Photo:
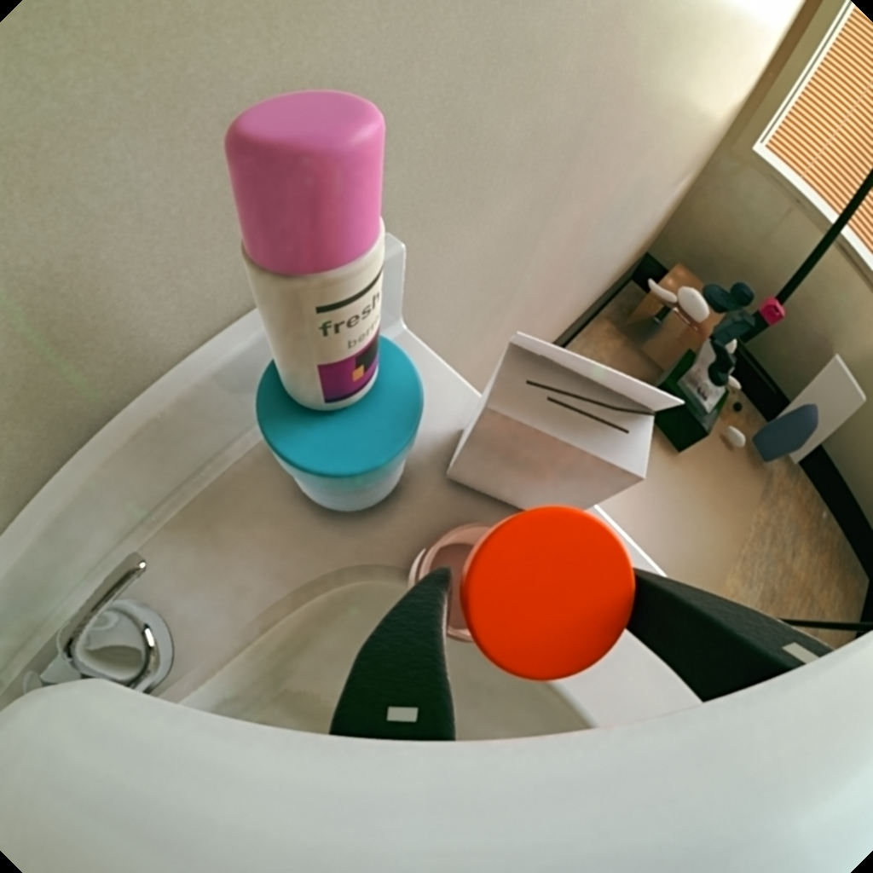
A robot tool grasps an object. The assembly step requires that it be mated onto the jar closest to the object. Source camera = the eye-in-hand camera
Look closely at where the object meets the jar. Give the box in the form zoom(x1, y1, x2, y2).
zoom(380, 440, 660, 720)
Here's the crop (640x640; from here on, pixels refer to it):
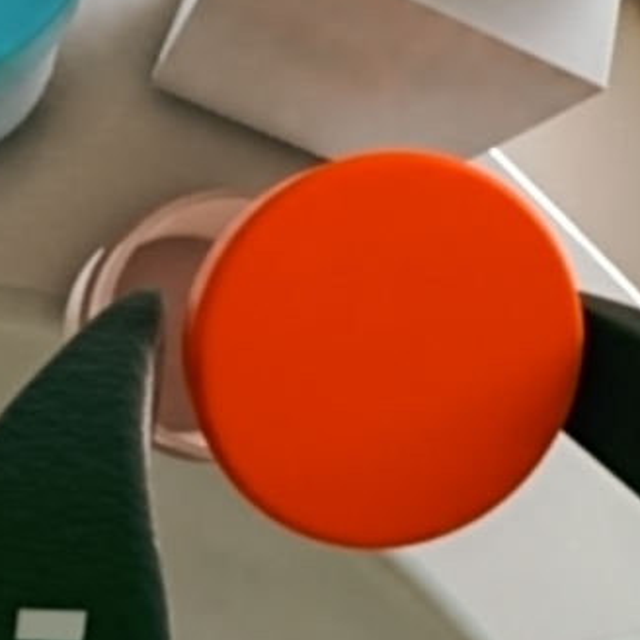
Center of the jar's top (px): [237, 323]
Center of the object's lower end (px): [366, 342]
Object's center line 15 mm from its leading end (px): [395, 354]
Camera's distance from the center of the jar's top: 17.4 cm
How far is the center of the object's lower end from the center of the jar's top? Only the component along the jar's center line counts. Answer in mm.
Unclear when looking along the axis: probably 32 to 50 mm. A side view would help.
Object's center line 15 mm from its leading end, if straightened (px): [409, 337]
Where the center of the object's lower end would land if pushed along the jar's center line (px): [294, 350]
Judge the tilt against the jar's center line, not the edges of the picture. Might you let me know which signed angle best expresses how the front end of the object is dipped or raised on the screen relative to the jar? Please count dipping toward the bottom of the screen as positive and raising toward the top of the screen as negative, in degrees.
-7.1°
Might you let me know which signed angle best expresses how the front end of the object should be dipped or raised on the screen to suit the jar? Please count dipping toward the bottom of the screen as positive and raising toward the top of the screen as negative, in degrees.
+7.1°
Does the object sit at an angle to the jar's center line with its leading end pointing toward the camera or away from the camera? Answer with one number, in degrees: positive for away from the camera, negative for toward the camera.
8.7
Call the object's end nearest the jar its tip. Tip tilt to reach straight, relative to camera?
8.7° toward the camera.
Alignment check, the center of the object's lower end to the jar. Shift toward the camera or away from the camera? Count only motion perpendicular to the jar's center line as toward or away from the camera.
Toward
